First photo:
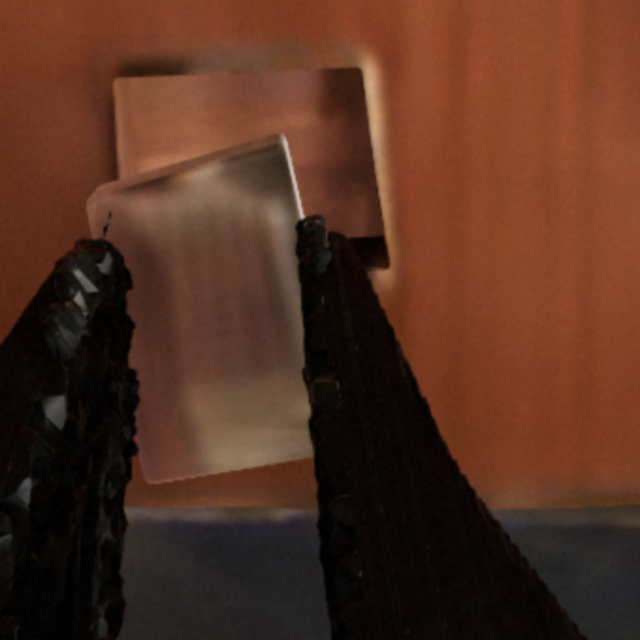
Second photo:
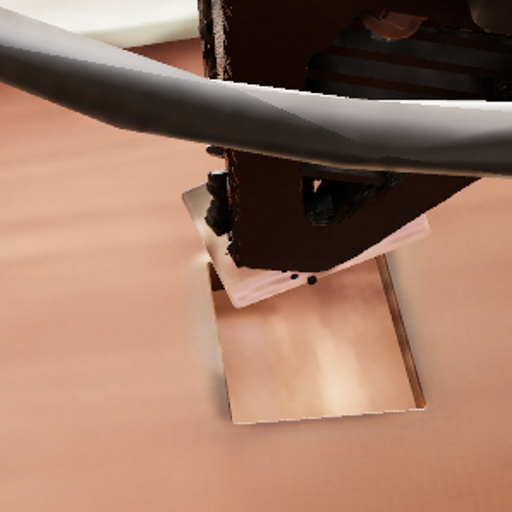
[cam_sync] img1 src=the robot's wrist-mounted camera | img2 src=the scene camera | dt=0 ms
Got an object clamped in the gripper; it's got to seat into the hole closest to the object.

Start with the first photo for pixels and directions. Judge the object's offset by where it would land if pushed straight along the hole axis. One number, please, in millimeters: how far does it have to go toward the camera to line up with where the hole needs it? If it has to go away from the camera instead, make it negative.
+1 mm

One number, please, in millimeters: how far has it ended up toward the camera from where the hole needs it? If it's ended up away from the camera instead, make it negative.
-1 mm

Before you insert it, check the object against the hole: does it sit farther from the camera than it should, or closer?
Farther

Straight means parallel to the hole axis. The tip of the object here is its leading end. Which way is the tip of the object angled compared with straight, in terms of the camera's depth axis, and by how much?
Away from the camera, 12°

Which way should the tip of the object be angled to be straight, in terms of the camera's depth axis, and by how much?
Toward the camera, 12°

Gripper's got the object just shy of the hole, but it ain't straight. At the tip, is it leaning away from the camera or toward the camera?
Away
